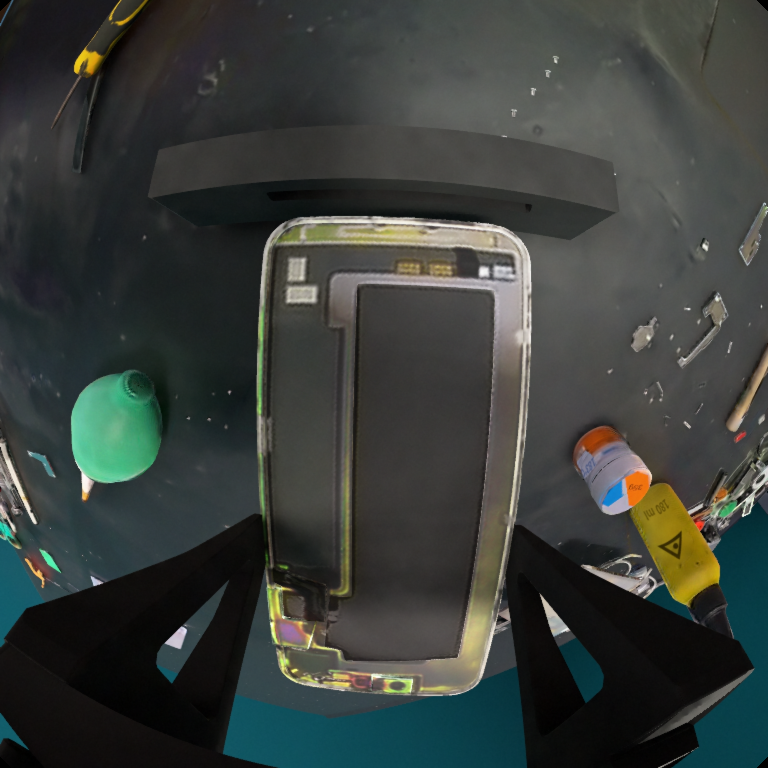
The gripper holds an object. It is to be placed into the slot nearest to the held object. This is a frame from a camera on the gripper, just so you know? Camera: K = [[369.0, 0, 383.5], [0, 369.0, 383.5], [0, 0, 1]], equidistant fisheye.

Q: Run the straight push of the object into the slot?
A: Not yet. Move the object 3 mm away from the viewer. Then slide it straight in.
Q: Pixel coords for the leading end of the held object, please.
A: [400, 215]
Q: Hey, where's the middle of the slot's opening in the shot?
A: [400, 195]
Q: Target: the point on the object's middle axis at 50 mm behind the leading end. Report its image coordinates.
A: [391, 393]
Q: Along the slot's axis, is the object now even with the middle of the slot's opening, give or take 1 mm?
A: no
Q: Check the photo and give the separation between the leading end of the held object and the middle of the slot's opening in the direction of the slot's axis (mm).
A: 8 mm
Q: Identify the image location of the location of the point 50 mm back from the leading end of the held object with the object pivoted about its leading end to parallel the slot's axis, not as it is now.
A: [392, 393]
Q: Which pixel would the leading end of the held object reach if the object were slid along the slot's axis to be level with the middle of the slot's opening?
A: [401, 191]
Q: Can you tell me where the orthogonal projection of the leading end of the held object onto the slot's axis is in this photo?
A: [399, 219]
